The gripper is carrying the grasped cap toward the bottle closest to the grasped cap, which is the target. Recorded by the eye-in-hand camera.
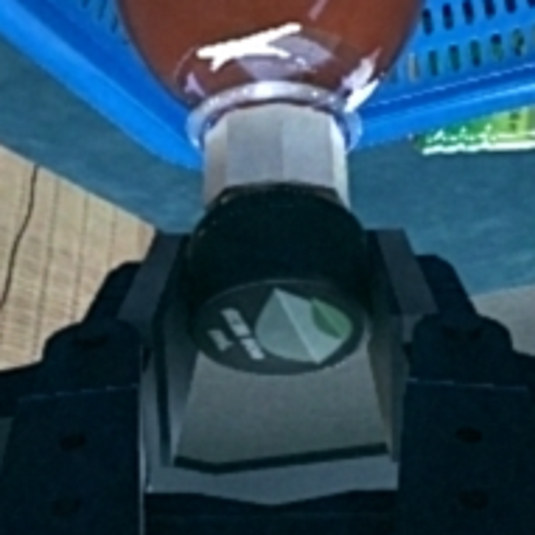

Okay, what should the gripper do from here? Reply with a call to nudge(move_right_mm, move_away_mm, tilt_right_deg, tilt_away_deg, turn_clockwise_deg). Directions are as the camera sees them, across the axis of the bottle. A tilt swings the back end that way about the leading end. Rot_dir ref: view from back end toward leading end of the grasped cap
nudge(-0.1, -3.3, 0, 16, 0)
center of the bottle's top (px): (276, 210)
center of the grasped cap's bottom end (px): (278, 246)
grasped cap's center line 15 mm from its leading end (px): (279, 322)
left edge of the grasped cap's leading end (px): (189, 248)
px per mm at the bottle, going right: 5.8
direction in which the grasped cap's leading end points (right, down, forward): [-0.01, -0.68, 0.74]
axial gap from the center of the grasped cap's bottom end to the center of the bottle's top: 5.3 mm
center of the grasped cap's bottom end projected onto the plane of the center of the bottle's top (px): (277, 217)
